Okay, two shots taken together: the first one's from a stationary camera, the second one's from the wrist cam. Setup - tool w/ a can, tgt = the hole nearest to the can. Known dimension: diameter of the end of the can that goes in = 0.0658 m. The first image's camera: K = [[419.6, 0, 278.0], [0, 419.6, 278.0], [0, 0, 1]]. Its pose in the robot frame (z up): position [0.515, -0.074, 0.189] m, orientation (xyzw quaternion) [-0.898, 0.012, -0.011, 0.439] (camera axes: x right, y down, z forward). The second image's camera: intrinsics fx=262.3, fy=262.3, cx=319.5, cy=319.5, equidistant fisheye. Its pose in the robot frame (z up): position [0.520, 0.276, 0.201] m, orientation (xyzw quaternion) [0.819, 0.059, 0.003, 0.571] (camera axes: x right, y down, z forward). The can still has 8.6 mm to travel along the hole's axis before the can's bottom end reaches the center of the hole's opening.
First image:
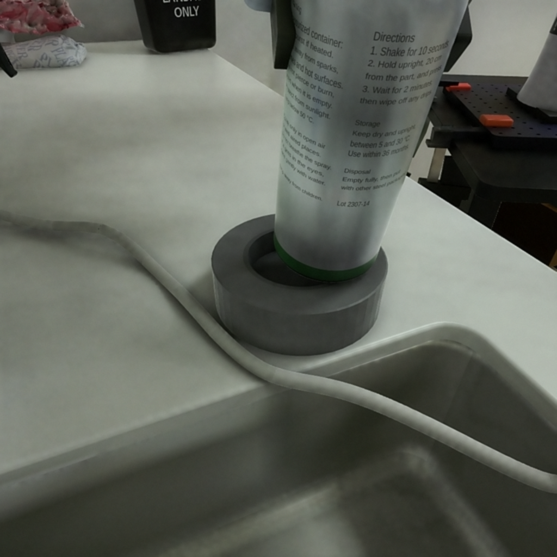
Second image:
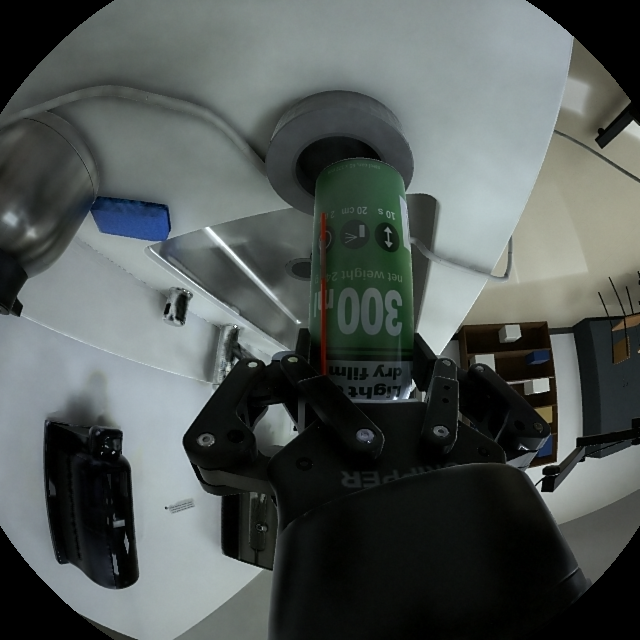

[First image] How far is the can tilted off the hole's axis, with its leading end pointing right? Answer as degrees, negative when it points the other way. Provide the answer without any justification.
-4

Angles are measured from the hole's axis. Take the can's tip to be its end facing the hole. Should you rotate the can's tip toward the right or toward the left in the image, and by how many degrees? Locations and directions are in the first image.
Toward the right, 4°

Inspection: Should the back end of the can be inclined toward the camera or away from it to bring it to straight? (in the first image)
The back end should be inclined 12° away from the camera.

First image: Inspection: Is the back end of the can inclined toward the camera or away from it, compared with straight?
The back end is inclined 12° toward the camera.
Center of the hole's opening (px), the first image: [299, 254]
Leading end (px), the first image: [324, 244]
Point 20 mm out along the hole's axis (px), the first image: [300, 227]
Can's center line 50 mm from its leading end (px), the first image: [338, 180]
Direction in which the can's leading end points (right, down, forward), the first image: [-0.06, 0.63, 0.77]
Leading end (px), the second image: [359, 184]
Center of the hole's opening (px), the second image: [339, 172]
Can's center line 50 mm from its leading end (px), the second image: [361, 243]
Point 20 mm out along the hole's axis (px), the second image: [338, 189]
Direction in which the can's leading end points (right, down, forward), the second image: [0.04, -0.99, 0.13]
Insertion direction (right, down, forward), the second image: [0.06, -0.94, 0.35]
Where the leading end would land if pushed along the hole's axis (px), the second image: [359, 177]
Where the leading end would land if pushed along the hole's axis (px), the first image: [323, 255]
